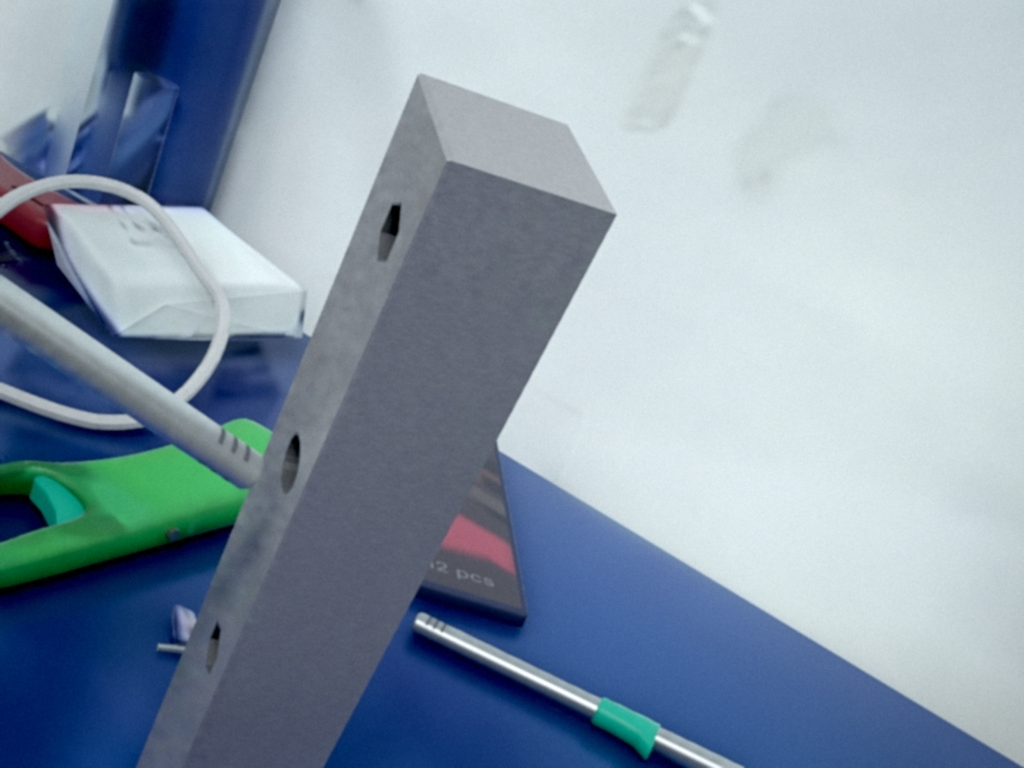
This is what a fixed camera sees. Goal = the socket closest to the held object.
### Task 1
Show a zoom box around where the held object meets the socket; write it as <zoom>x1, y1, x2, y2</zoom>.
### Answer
<zoom>90, 300, 380, 590</zoom>
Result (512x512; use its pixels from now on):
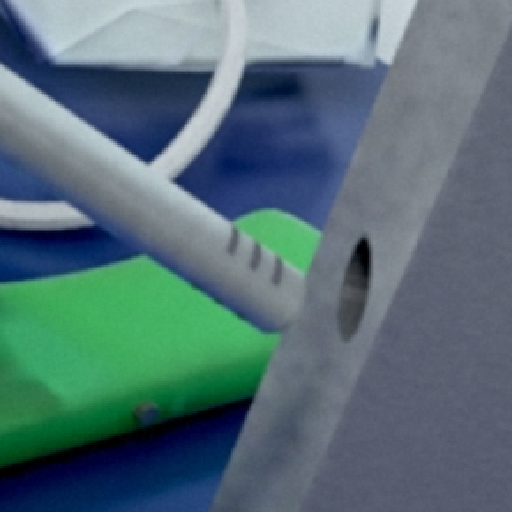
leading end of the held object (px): (290, 309)
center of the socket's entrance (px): (355, 289)
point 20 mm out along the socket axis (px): (150, 247)
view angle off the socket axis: 77°
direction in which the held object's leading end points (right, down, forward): [0.67, 0.54, 0.51]
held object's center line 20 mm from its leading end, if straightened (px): (78, 267)
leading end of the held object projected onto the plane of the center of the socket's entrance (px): (352, 321)
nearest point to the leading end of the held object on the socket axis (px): (294, 276)
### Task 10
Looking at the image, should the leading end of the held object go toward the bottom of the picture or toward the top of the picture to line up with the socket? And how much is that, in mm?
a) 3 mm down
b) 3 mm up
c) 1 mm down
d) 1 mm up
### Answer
b
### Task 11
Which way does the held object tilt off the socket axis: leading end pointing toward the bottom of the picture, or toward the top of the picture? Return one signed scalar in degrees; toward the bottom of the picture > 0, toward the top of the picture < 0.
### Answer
20
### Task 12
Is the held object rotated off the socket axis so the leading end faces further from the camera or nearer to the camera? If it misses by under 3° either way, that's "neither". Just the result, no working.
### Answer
further
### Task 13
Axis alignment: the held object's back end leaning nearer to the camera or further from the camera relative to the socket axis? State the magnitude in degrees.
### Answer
nearer, 13°
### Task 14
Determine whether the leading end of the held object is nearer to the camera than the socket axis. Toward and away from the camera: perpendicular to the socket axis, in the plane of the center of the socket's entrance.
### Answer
yes
